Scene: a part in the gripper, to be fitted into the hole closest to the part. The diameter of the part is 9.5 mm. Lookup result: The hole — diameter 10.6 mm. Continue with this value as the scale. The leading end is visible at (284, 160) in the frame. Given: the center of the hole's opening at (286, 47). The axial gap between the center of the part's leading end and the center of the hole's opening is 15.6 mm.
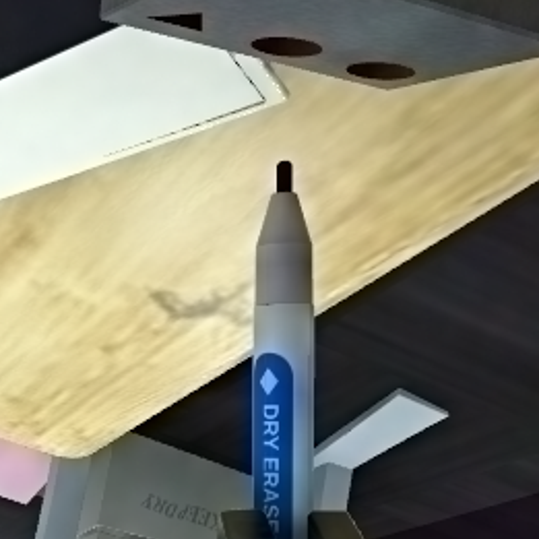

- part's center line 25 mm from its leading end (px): (284, 325)
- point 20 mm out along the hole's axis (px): (267, 186)
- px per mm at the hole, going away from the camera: 1.8
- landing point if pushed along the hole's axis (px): (299, 52)
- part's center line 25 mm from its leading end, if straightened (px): (261, 324)
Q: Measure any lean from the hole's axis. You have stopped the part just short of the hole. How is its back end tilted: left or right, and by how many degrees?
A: Right, 8°
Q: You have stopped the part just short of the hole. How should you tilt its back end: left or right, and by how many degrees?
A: Left, 8°
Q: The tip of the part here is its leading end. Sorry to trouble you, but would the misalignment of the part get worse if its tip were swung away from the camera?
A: Yes
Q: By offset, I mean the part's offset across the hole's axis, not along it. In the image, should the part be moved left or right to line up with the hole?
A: Left
